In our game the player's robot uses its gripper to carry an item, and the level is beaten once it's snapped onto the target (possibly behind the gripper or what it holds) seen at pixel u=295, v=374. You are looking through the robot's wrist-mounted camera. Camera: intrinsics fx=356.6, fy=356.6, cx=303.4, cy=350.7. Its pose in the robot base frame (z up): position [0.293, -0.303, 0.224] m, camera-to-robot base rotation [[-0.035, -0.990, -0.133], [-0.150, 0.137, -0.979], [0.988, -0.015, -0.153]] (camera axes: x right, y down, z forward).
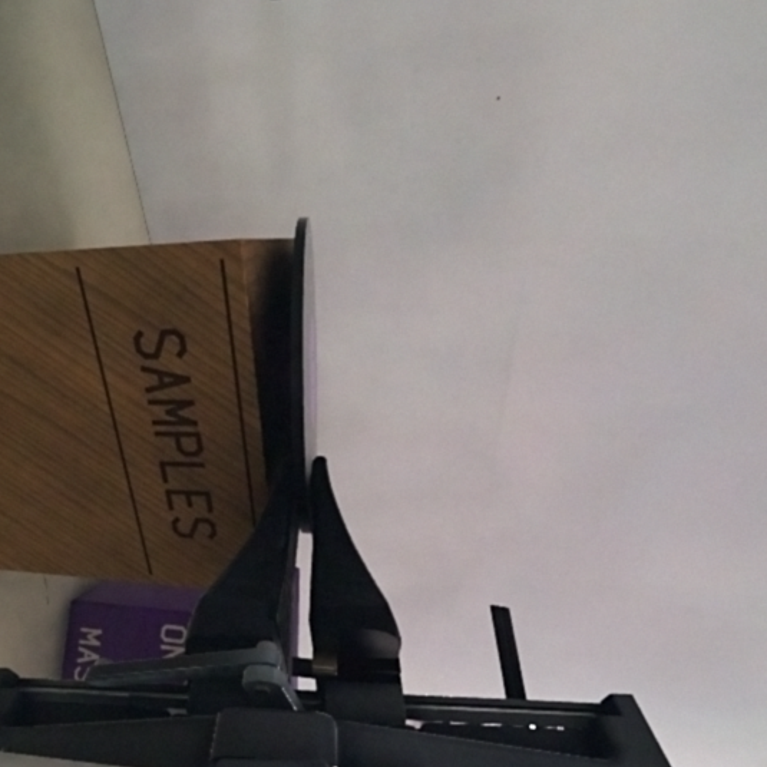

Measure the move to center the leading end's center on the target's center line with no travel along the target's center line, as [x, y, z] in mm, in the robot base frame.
[-6.7, -24.1, 0.0]

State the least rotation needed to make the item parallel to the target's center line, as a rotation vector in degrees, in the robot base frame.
[-5, 1, 0]

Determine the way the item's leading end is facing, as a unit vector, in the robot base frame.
[0.01, 0.09, -1.00]

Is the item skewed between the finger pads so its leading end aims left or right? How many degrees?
Unclear from this view: somewhere between 127° left and 83° left. A closer look or another angle would help.

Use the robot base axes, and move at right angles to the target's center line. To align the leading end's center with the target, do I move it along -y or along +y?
-y

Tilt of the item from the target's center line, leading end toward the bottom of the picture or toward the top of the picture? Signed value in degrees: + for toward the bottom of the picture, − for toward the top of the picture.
0

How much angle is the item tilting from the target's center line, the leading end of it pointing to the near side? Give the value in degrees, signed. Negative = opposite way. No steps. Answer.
5

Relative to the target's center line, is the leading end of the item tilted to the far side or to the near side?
Near side

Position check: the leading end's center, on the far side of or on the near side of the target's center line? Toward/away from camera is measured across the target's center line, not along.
Near side
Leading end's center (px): (305, 371)
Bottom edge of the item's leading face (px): (306, 519)
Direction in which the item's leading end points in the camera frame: [-1.00, 0.01, 0.06]
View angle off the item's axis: 86°
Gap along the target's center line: 9.7 mm
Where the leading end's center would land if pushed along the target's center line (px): (286, 371)
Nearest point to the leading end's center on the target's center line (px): (311, 374)
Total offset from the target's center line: 25.0 mm
